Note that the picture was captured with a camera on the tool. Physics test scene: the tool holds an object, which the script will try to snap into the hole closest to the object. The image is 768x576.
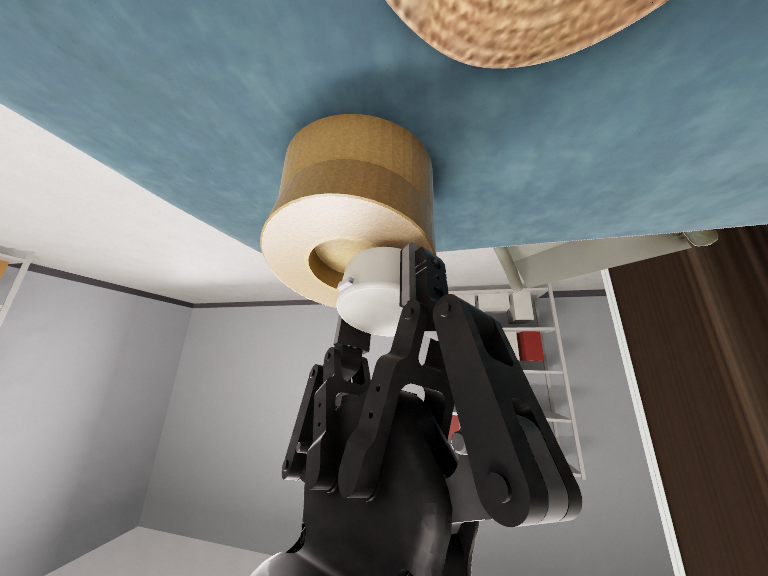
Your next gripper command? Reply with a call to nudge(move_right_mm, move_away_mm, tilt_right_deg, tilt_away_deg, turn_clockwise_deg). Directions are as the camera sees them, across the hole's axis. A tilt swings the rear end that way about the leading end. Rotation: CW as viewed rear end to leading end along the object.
nudge(-25.3, 9.5, 2, 2, 0)
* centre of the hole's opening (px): (350, 269)
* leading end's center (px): (388, 278)
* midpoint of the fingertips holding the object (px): (385, 282)
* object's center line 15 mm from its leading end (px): (386, 298)
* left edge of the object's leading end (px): (345, 271)
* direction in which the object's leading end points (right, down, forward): [0.10, -0.79, 0.60]
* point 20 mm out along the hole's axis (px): (345, 294)
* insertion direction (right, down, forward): [0.07, -0.82, 0.57]
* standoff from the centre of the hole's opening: 11 mm
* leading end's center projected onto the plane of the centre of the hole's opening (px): (389, 265)
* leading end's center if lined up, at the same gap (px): (347, 281)
